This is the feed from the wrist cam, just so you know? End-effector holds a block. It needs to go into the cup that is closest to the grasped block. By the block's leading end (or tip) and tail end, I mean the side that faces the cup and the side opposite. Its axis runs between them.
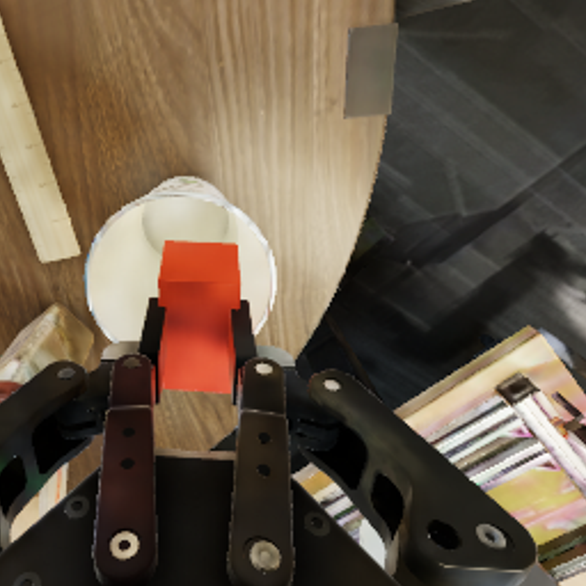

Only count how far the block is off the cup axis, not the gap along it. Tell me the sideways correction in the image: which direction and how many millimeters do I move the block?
Left, 9 mm
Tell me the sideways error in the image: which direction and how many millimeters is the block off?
Right, 9 mm
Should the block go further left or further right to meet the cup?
left
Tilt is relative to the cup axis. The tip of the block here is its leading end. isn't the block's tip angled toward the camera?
yes
